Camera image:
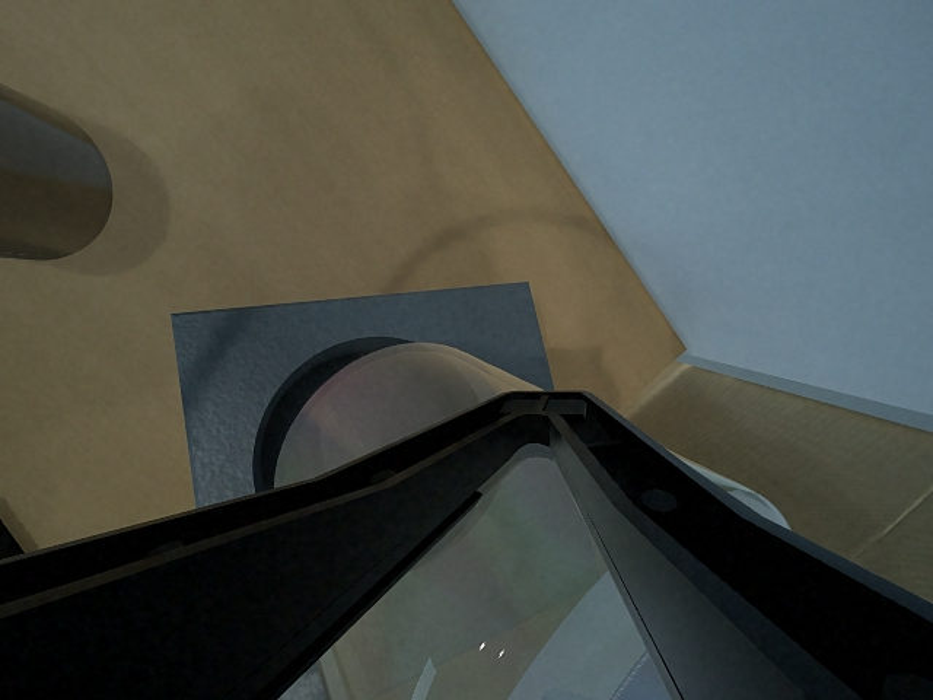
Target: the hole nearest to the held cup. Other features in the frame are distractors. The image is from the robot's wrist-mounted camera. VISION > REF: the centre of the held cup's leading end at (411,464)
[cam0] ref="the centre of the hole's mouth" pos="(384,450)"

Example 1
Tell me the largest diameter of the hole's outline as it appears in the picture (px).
248
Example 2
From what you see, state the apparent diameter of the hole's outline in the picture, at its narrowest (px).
231
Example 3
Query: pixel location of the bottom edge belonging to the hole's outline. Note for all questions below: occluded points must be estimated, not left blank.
(379,579)
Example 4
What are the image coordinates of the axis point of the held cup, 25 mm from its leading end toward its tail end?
(453,511)
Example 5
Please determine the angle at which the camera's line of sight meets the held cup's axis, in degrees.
36
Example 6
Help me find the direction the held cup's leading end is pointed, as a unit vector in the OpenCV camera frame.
[-0.51, -0.20, 0.84]
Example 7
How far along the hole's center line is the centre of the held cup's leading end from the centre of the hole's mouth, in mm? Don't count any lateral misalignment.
Unclear from nearly end-on: about 6 to 20 mm. A look from the side would help.
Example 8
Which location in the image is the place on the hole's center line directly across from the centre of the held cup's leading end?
(397,452)
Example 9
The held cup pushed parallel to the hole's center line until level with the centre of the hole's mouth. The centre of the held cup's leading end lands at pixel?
(396,460)
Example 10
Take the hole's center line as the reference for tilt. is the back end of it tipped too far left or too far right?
right
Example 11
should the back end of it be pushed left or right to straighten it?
left
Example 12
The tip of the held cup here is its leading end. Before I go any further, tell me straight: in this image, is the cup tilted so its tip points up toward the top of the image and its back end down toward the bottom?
Yes
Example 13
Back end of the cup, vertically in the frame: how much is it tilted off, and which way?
22°, down
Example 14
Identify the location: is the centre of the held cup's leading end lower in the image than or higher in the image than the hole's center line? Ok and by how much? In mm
3.3 mm lower
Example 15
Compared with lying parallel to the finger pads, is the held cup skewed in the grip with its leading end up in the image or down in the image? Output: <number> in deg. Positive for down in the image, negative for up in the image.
-1
